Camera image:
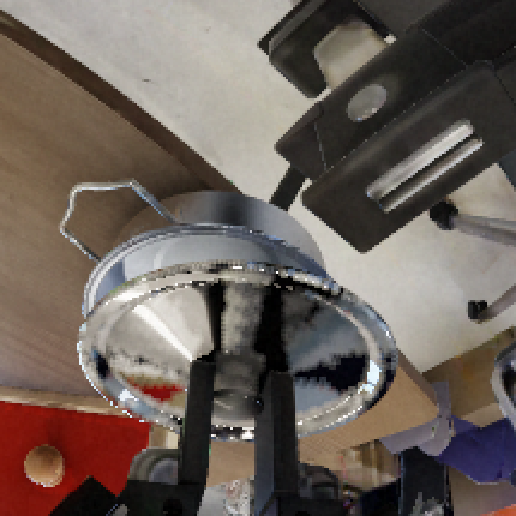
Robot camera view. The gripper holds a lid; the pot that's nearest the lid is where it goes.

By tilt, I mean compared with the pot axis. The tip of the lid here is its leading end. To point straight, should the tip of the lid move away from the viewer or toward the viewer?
away
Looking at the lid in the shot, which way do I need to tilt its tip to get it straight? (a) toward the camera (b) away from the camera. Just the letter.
b
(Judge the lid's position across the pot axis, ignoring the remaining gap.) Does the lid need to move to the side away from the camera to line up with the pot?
Yes
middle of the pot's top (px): (211, 330)
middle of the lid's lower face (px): (236, 370)
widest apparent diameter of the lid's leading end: 275 px
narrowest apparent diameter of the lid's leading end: 154 px
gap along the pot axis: 27 mm
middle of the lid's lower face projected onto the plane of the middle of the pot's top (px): (240, 307)
